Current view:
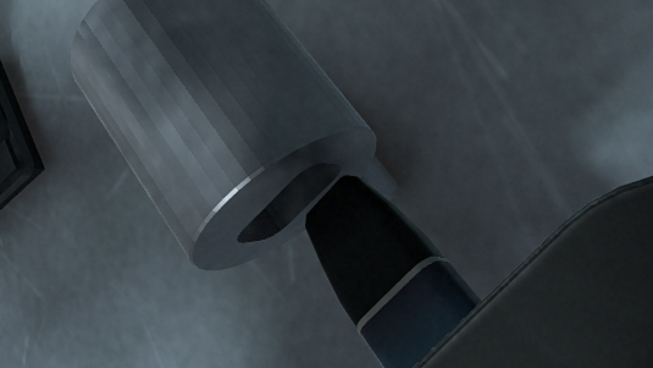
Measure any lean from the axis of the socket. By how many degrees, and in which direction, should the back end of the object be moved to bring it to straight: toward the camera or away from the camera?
13°, away from the camera
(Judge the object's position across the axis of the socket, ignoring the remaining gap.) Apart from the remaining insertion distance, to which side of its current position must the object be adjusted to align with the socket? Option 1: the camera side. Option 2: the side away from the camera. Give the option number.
1
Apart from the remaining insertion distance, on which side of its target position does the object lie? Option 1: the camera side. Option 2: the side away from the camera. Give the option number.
2
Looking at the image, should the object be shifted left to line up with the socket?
Yes
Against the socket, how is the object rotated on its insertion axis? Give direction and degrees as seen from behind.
Clockwise 4°
